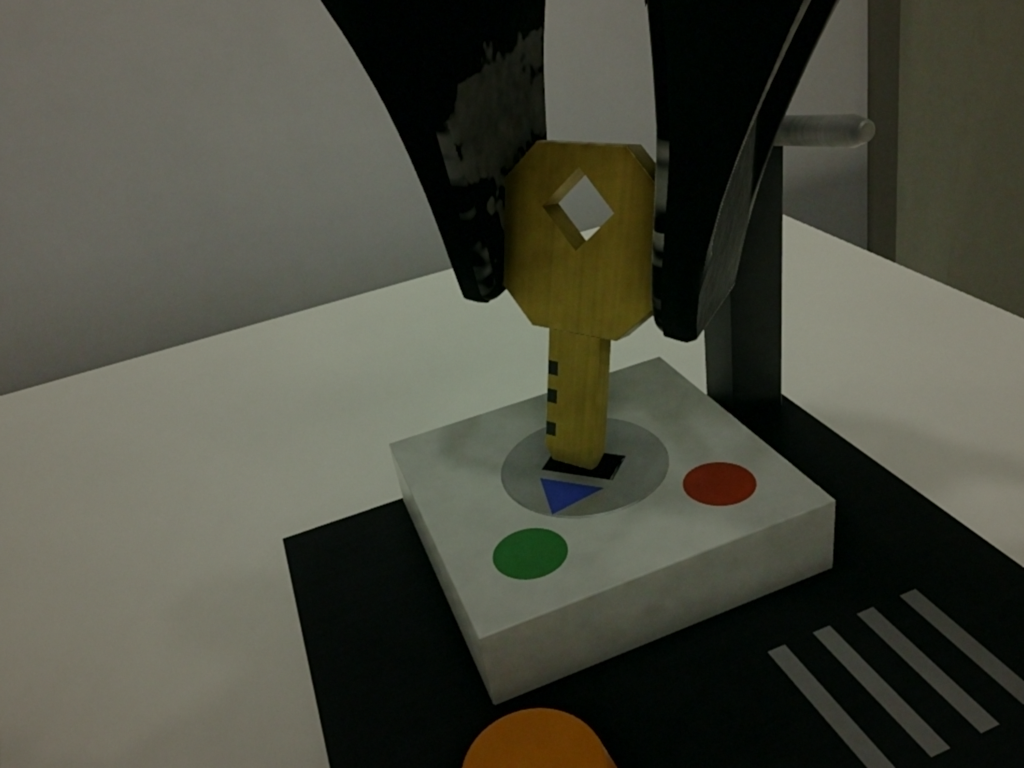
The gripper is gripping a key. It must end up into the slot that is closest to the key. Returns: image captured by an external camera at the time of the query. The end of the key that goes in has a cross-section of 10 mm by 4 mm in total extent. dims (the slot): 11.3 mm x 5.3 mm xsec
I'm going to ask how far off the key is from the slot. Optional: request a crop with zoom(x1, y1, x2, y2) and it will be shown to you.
zoom(420, 260, 730, 570)
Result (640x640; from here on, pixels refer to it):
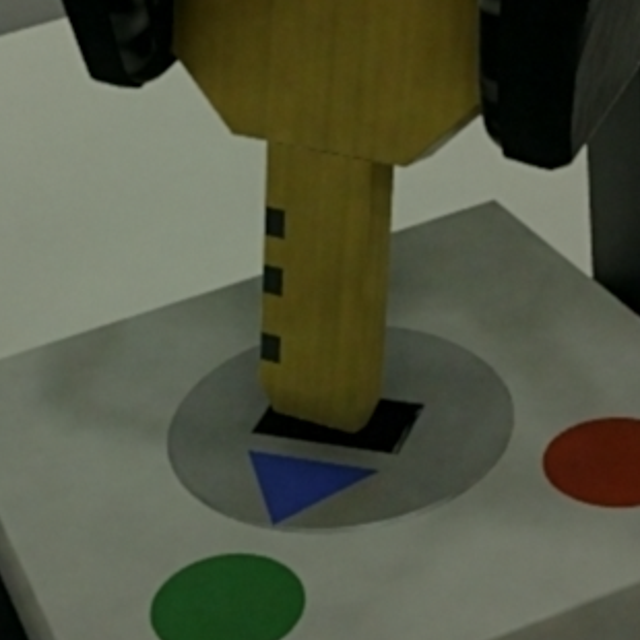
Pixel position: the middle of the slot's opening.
[338, 418]
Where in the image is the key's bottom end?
[318, 419]
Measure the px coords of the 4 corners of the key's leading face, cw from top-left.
[264, 412], [282, 401], [374, 426], [356, 438]
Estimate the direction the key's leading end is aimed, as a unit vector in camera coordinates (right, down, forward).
[-0.02, 0.95, 0.32]
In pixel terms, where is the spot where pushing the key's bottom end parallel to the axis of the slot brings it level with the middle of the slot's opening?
[320, 436]
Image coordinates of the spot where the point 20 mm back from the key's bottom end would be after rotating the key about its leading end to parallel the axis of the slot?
[290, 214]
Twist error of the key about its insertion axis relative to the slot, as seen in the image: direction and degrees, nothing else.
clockwise 9.1°
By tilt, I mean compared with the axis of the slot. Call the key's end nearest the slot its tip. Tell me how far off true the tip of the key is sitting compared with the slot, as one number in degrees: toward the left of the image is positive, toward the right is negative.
9.4°
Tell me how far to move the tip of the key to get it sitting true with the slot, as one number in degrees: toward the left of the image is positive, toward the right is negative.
-9.4°
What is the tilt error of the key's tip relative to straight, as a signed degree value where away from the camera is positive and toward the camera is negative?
-11.4°
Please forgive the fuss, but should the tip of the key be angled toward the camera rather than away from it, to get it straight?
No
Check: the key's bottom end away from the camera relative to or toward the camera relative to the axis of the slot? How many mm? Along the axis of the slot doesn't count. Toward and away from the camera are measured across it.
2.2 mm toward
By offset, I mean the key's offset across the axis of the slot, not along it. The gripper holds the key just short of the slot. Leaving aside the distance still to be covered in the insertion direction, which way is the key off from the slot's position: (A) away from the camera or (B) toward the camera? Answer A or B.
B
